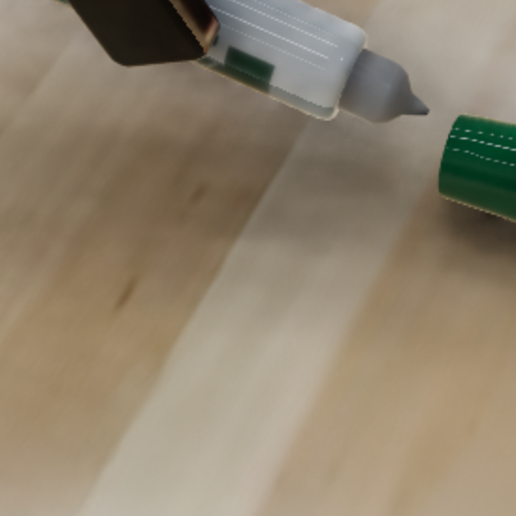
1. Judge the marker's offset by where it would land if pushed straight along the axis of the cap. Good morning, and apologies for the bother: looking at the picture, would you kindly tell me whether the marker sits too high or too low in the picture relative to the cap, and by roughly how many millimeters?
Too high, by 6 mm
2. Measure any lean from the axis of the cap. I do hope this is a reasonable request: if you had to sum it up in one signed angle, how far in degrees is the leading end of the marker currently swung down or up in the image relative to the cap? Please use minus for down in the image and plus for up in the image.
-9°
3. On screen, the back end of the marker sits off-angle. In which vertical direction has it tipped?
Up
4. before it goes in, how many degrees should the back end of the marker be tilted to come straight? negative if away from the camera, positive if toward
-11°
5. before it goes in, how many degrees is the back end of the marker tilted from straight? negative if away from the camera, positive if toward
+11°
